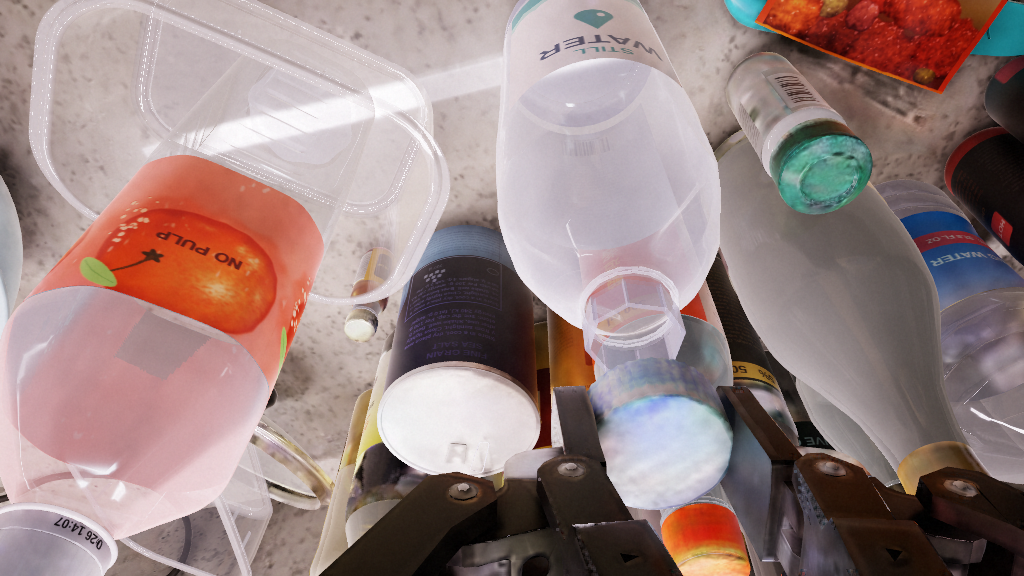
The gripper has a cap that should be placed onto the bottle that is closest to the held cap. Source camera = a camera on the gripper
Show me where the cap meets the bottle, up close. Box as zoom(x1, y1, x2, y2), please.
zoom(460, 180, 800, 520)
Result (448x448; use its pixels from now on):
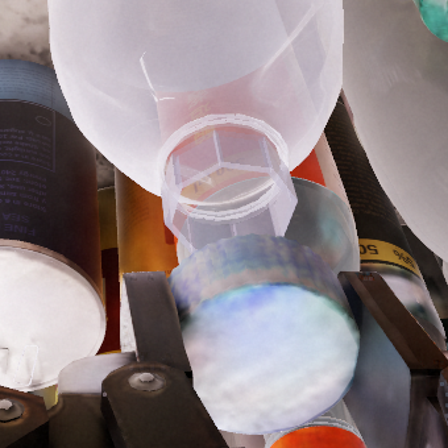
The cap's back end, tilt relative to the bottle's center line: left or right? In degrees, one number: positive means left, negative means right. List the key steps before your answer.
Leading end at (248, 310)
10 mm back along its center line: (258, 347)
If it were straight, that would be at (256, 355)
The difference has a component of 2.9 px right
At about 6.02 px/mm, that's 2.9 / 6.02 = 0.5 mm
Its back end leans asin(0.5 / 10) = 3° that way, so its leading end points left
Answer: -3
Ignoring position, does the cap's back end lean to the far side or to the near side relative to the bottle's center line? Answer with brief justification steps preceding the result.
Leading end at (248, 310)
10 mm back along its center line: (258, 347)
If it were straight, that would be at (256, 355)
The difference has a component of 6.5 px to the near side
At about 3.9 px/mm, that's 6.5 / 3.9 = 1.7 mm
Its back end leans asin(1.7 / 10) = 10° that way, so its leading end points to the far side
Answer: near side
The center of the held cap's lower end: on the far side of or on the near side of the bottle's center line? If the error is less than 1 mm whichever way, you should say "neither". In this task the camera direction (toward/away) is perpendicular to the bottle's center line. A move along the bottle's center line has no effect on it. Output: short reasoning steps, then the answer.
Leading end at (248, 310), bottle at (230, 212)
Gap along the axis ≈ 33.1 mm
Pushed straight on, it lands at (224, 190)
Its miss has a component of 22.6 px to the near side
Scale that way ≈ 3.62 px/mm
Offset = 22.6 / 3.62 = 6.2 mm
Answer: near side
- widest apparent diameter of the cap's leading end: 188 px
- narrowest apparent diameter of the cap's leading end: 148 px
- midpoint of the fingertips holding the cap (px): (246, 323)
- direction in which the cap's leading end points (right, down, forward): [0.00, -0.46, 0.89]
